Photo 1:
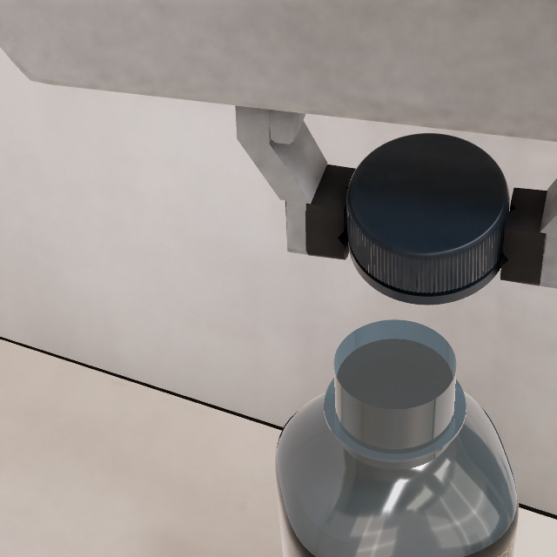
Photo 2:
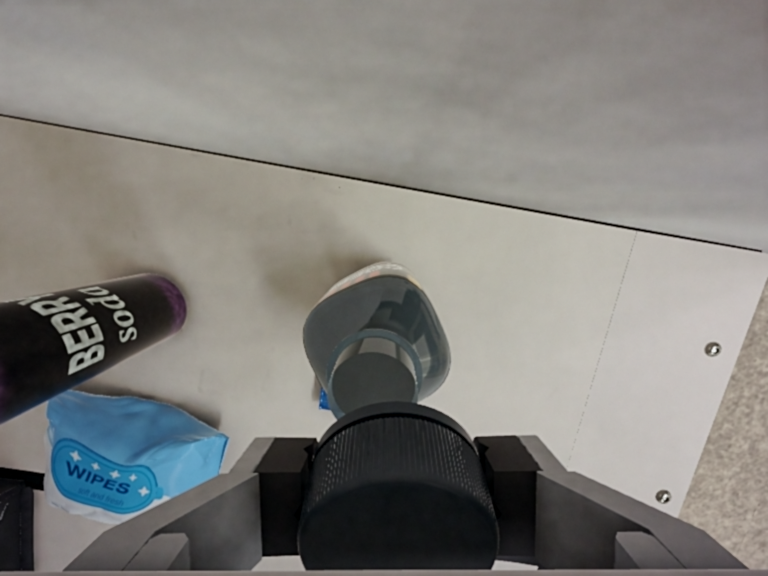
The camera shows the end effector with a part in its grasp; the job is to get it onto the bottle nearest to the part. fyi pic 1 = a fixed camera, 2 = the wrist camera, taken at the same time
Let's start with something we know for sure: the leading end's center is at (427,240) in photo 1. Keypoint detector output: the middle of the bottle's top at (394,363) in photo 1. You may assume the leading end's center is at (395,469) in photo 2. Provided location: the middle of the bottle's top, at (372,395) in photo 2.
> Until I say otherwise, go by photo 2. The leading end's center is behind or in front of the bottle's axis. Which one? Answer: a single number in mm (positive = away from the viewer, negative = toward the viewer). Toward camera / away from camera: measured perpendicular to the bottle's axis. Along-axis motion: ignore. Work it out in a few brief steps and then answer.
Photo 2: leading end at (395,469), bottle at (372,395)
Photo 1: leading end at (427,240), bottle at (394,363)
Let g be the gap along the axis, d the offset away from photo 2's camera, and s the offset to the right in photo 2
s ≈ 7.4 mm
In photo 2 it looks 16.0 mm out along the axis: 0.46 g + 0.89 d - 0.05 s = 16.0
In photo 1 it looks 30.3 mm out along the axis: 0.68 g - 0.71 d - 0.18 s = 30.3
Solving: g = 42.7 mm, d = -3.7 mm
So: -3.7
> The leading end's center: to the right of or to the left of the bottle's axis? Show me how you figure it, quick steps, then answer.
Leading end at (395,469), bottle at (372,395)
Gap along the axis ≈ 42.7 mm
Pushed straight on, it lands at (393,387)
Its miss has a component of 20.7 px to the right
Scale that way ≈ 2.81 px/mm
Offset = 20.7 / 2.81 = 7.4 mm
So: right
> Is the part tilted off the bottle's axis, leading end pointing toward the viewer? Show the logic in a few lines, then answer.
If it were straight, the part would be seen about 37° from end-on
It's seen about 48° from end-on
Its rear end leans 48 - 37 = 11° away from the viewer, so its leading end points toward the viewer
So: yes
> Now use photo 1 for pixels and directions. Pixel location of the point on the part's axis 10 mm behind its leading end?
(427,214)
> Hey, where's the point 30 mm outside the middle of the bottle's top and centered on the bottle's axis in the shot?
(395,281)
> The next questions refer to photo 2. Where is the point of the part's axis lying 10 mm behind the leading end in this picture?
(396,509)
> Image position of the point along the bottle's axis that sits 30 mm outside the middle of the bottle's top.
(367,447)
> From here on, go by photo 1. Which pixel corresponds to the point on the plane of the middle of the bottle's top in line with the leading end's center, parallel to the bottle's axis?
(425,358)
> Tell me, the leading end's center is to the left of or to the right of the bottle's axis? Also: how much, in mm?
right, 8.0 mm
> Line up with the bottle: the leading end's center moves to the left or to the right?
left
